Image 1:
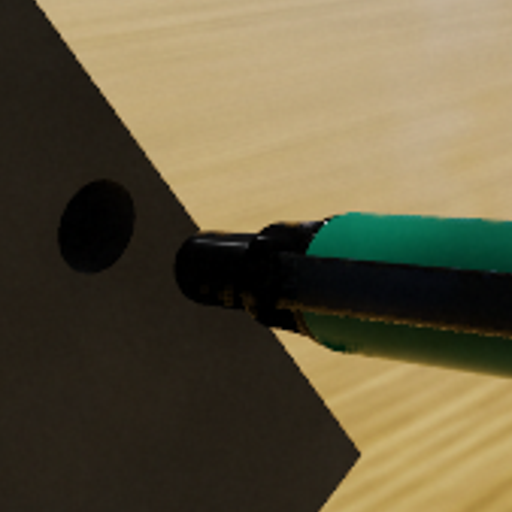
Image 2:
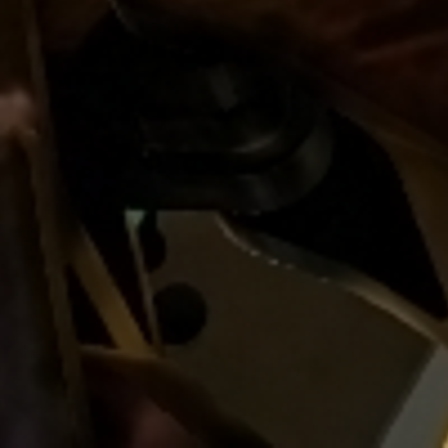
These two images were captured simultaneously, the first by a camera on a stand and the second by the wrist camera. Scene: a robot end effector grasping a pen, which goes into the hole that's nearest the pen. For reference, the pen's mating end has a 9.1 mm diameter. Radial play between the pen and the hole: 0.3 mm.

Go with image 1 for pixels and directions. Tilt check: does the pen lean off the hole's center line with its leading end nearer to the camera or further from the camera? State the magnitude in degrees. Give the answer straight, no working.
further, 5°
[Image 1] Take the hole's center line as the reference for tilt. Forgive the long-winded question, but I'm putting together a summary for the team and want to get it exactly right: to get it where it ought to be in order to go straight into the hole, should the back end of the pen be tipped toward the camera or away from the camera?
Away
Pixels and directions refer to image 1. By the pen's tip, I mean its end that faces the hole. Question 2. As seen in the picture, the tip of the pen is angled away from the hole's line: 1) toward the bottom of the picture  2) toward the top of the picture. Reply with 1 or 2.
1
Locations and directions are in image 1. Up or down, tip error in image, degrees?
Down 11°
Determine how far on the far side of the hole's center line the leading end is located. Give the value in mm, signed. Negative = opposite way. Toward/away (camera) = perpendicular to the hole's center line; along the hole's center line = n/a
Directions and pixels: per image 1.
-0.4
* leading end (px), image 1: (192, 266)
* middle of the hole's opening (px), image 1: (97, 227)
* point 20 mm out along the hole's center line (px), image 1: (240, 284)
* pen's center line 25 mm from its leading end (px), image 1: (414, 289)
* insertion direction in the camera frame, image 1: [-0.57, -0.30, 0.77]
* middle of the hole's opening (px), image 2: (176, 313)
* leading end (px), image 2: (147, 254)
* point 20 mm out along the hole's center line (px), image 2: (131, 229)
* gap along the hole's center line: 14.3 mm
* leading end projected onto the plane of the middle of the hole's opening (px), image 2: (179, 313)
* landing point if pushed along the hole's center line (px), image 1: (94, 226)
